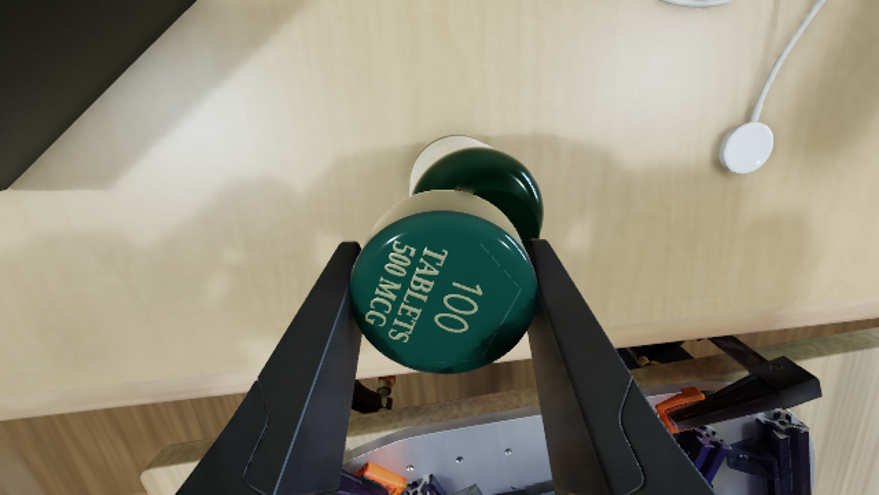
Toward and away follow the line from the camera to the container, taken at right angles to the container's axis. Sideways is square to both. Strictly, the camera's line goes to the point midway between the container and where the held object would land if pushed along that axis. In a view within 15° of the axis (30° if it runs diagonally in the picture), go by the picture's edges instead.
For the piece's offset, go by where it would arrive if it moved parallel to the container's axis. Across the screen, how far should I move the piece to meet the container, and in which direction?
14.3 mm to the right
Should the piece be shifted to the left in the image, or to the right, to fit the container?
It should be shifted to the right.
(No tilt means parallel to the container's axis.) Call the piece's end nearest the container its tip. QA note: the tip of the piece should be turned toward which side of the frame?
Left
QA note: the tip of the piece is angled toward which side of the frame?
Right
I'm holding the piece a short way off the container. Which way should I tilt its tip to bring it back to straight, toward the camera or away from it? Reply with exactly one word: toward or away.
away
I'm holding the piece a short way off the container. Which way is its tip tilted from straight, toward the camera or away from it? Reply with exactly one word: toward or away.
toward
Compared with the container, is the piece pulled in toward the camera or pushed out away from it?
Pulled in
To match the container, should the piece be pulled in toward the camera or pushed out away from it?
Pushed out
